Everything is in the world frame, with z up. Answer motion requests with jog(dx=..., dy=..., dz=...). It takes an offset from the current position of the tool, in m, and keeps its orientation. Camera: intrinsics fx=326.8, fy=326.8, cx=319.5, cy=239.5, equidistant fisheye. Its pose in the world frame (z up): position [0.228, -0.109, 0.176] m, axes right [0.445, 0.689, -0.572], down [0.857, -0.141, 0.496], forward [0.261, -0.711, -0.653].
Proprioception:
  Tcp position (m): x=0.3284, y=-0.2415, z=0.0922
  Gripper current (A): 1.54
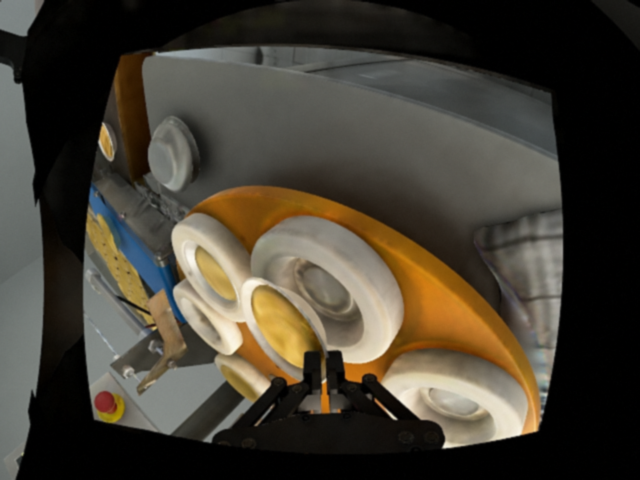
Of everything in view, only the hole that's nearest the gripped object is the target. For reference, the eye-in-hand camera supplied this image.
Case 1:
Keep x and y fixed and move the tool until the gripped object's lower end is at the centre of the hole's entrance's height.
jog(dx=0.0000, dy=0.0000, dz=-0.0120)
